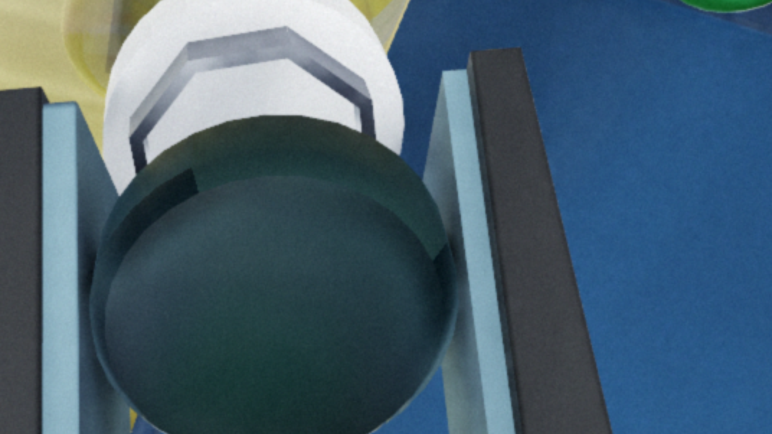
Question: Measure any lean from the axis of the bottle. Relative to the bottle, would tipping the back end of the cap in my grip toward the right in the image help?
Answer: Yes

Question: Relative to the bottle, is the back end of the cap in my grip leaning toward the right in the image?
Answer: No

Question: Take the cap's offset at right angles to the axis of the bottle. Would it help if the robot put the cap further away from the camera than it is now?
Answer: No
